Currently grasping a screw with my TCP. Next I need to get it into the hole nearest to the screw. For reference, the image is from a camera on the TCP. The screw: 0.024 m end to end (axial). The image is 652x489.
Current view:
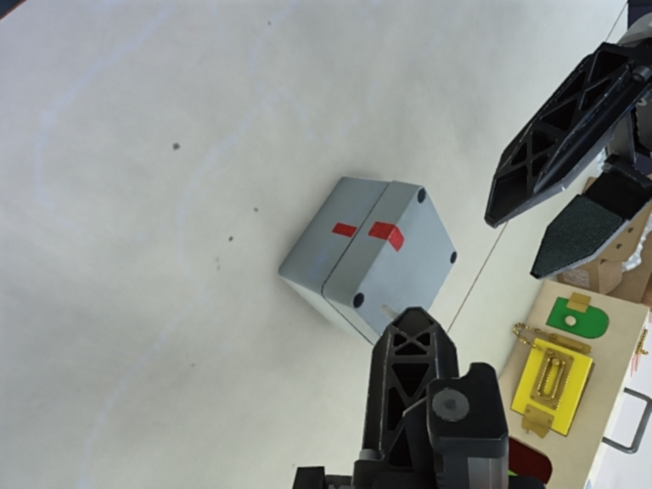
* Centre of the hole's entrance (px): [358, 300]
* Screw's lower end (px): [382, 308]
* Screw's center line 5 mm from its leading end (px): [389, 313]
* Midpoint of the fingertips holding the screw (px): [415, 317]
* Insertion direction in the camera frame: [-0.70, -0.22, 0.68]
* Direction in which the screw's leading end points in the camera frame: [-0.54, -0.31, 0.78]
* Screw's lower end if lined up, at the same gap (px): [392, 314]
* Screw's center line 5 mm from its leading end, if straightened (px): [391, 311]
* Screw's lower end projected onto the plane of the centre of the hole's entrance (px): [348, 294]
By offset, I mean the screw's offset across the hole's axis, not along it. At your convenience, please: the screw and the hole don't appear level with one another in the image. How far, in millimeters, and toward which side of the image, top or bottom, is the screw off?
Toward the top, 1 mm
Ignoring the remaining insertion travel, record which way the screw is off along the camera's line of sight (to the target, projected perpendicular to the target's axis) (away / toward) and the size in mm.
Toward, 10 mm
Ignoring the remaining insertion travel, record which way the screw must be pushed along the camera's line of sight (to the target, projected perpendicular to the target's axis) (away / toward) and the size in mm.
Away, 10 mm
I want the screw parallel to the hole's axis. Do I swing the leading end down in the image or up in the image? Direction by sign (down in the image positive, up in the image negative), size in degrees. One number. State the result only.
+8
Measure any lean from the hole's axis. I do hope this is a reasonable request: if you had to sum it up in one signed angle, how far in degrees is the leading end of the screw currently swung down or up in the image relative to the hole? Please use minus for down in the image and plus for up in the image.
+8°
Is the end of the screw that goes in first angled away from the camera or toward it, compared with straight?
away
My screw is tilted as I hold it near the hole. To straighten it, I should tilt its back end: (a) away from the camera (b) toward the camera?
a
